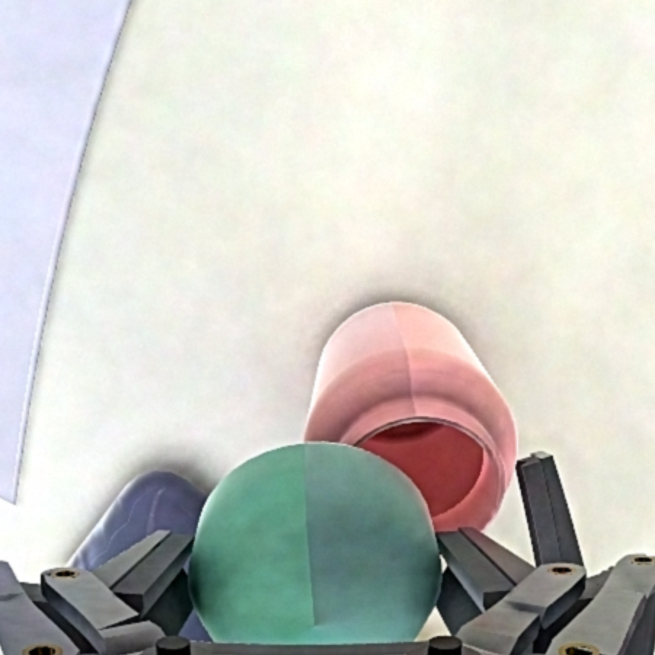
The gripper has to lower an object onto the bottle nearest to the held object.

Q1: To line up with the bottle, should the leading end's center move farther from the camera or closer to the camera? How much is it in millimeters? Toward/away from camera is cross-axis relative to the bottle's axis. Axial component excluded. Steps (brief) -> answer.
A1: Leading end at [314, 540], bottle at [417, 492]
Gap along the axis ≈ 7.7 mm
Pushed straight on, it lands at [316, 527]
Its miss has a component of 32.4 px farther from the camera
Scale that way ≈ 2.64 px/mm
Offset = 32.4 / 2.64 = 12.3 mm
Final answer: closer, 12.3 mm
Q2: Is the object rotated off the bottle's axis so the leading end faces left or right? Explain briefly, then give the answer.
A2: Leading end at [314, 540]
30 mm back along its center line: [314, 600]
If it were straight, that would be at [306, 600]
The difference has a component of 8.5 px right
At about 3.63 px/mm, that's 8.5 / 3.63 = 2.3 mm
Its rear end leans asin(2.3 / 30) = 4° that way, so its leading end points left
Final answer: left
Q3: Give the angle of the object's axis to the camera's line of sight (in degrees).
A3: 34°
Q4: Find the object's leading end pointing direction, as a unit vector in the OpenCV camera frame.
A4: [0.09, -0.32, 0.94]
